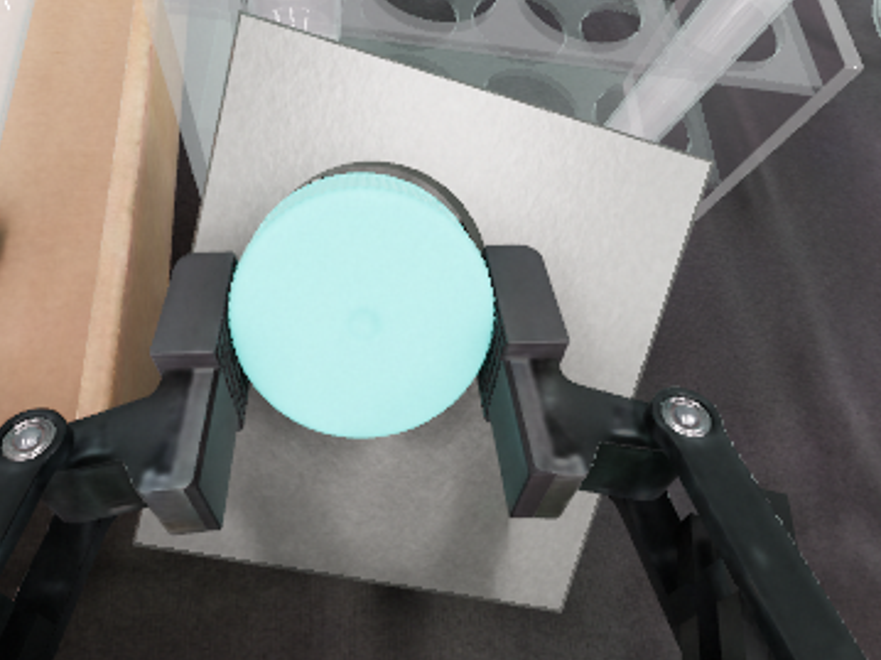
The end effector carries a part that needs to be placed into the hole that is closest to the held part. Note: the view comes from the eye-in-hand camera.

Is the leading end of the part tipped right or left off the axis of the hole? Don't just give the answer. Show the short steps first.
Leading end at (361, 296)
10 mm back along its center line: (362, 318)
If it were straight, that would be at (368, 305)
The difference has a component of 5.4 px left
At about 7.63 px/mm, that's 5.4 / 7.63 = 0.7 mm
Its back end leans asin(0.7 / 10) = 4° that way, so its leading end points right
So: Right
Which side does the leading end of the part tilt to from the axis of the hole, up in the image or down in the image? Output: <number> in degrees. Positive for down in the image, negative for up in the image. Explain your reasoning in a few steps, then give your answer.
Leading end at (361, 296)
10 mm back along its center line: (362, 318)
If it were straight, that would be at (368, 305)
The difference has a component of 12.9 px down in the image
At about 7.58 px/mm, that's 12.9 / 7.58 = 1.7 mm
Its back end leans asin(1.7 / 10) = 10° that way, so its leading end points up in the image
So: -10
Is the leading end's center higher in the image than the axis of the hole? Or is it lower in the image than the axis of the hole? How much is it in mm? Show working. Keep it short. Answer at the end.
Leading end at (361, 296), hole at (374, 284)
Gap along the axis ≈ 12.3 mm
Pushed straight in, it lands at (355, 287)
Its miss has a component of 3.4 px down in the image
Scale that way ≈ 5.9 px/mm
Offset = 3.4 / 5.9 = 0.6 mm
So: 0.6 mm lower
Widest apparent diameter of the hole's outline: 237 px
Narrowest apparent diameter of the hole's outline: 234 px
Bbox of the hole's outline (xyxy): [253, 160, 489, 397]
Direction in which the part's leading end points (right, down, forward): [-0.05, -0.35, 0.93]
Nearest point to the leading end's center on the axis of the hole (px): (383, 292)
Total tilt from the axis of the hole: 11°
